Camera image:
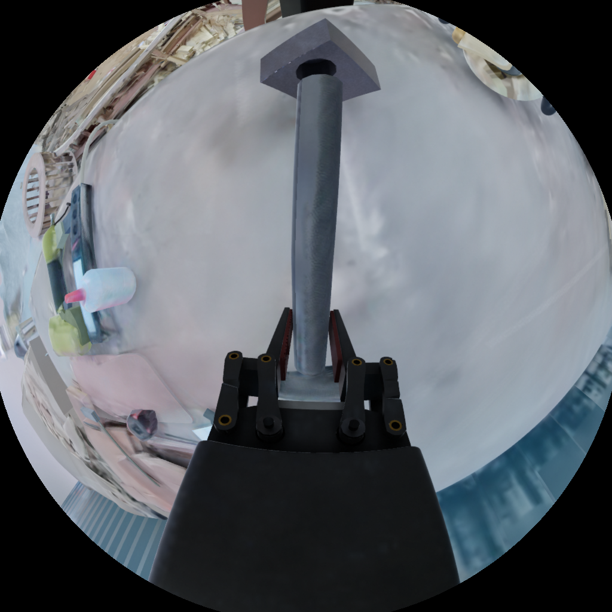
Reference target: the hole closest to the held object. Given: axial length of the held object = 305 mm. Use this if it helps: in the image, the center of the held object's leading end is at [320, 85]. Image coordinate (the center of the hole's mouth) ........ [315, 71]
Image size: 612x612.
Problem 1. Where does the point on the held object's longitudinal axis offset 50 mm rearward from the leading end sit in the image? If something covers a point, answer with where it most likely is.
[318, 135]
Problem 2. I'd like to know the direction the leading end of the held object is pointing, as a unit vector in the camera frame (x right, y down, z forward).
[0.03, -0.91, -0.41]
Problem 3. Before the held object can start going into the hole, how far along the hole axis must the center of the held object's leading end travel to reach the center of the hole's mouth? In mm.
37.3 mm
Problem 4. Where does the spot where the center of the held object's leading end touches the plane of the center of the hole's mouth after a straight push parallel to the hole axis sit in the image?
[316, 58]
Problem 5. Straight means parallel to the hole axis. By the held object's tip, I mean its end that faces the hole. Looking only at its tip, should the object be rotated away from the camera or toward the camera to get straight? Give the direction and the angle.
Away from the camera, 6°
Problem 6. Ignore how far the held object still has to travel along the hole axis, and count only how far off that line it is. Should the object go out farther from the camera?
Yes
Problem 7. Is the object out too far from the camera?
No
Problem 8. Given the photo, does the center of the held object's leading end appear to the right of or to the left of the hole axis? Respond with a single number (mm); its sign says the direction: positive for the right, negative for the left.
2.1
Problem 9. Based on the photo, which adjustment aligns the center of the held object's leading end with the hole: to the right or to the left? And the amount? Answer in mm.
Left, 2.1 mm
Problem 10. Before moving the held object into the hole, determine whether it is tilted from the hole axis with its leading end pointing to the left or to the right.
Right
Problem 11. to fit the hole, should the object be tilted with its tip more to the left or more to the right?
left
